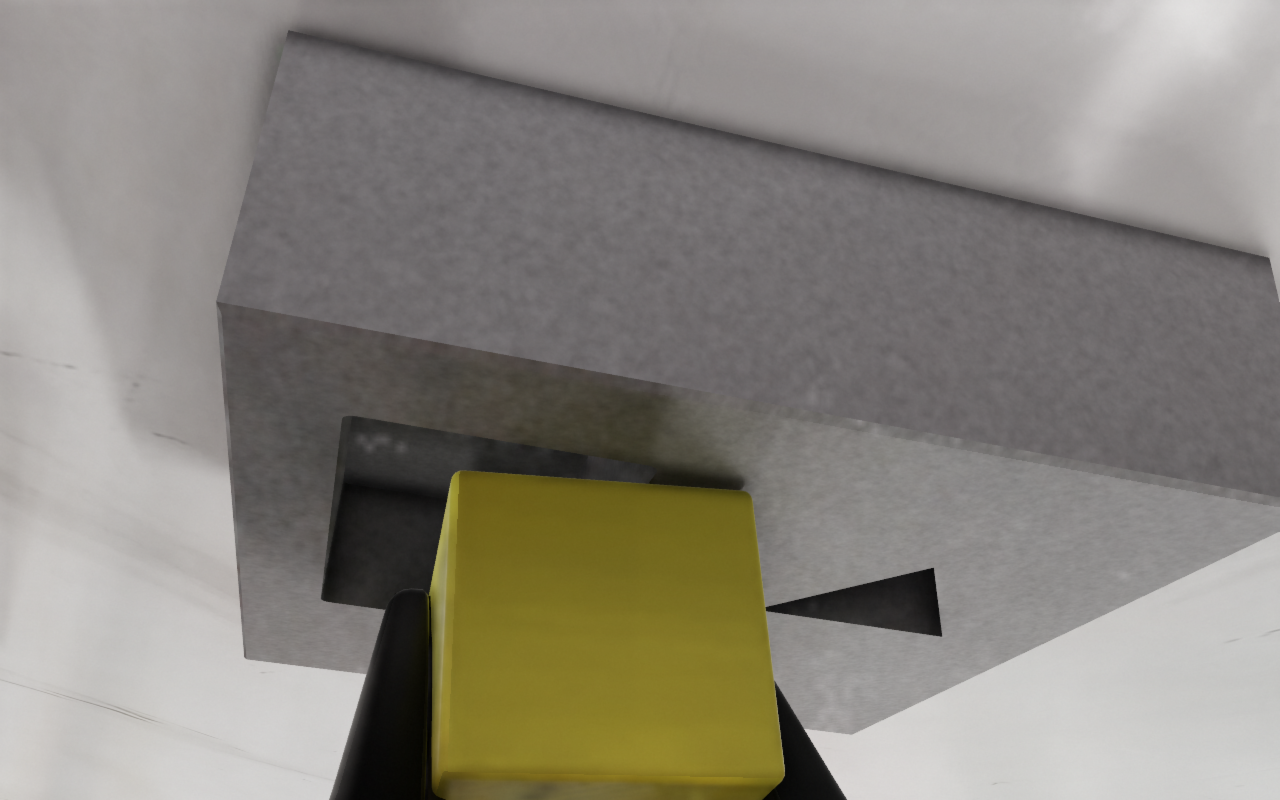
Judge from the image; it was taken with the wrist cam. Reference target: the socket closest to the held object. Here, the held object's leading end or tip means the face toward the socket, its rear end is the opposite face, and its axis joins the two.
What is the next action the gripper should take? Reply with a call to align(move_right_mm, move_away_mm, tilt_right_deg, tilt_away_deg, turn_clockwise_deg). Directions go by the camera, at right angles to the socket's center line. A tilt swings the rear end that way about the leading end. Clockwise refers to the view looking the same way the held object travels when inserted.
align(-11.5, -1.3, -5, 7, 2)
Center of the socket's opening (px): x=463, y=544
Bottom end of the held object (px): x=557, y=603
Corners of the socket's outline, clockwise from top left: x=342, y=413, x=659, y=467, x=542, y=631, x=320, y=600
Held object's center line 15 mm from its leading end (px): x=558, y=730
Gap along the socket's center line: 5.4 mm
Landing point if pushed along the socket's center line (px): x=561, y=558
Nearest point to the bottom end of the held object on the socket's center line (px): x=457, y=589
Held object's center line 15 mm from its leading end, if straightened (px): x=544, y=734
